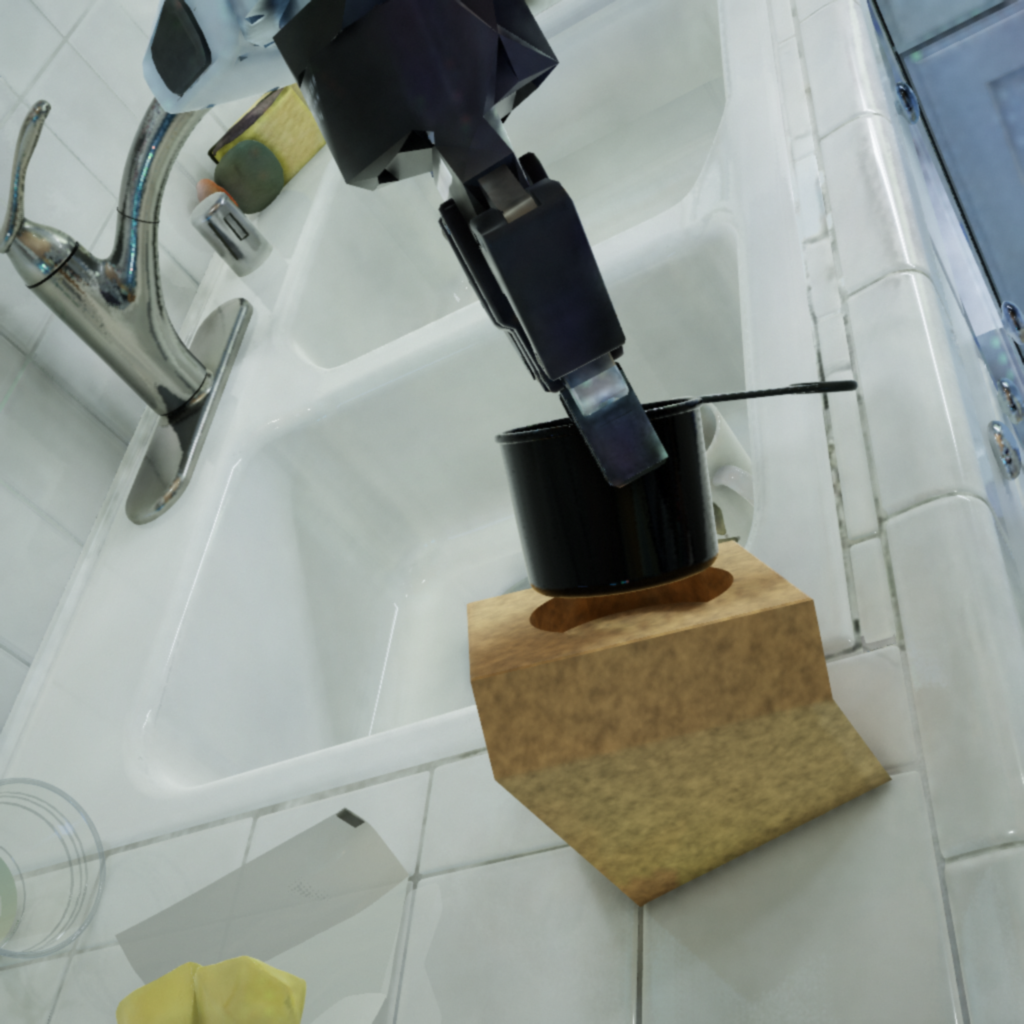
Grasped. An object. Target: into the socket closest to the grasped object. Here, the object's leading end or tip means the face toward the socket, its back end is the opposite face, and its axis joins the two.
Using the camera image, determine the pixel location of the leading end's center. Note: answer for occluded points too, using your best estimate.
(625, 577)

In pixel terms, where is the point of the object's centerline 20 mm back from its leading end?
(616, 524)

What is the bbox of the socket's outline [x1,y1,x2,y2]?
[529, 566, 733, 632]

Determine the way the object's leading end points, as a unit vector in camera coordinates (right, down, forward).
[0.18, 0.98, 0.11]

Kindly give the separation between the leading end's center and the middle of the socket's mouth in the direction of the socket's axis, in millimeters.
8.0

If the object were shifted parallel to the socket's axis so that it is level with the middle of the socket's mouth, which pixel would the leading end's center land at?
(629, 597)

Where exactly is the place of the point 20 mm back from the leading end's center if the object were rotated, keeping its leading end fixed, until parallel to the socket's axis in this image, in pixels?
(613, 525)

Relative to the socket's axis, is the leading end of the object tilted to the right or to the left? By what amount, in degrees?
2 deg left

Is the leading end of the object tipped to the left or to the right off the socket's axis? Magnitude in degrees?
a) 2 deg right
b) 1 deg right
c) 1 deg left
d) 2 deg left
d

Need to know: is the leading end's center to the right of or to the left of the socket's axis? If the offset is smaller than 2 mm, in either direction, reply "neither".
neither

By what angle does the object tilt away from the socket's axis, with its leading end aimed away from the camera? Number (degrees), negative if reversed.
-3

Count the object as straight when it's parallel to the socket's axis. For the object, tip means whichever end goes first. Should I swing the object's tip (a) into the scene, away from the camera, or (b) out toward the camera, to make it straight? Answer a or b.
a
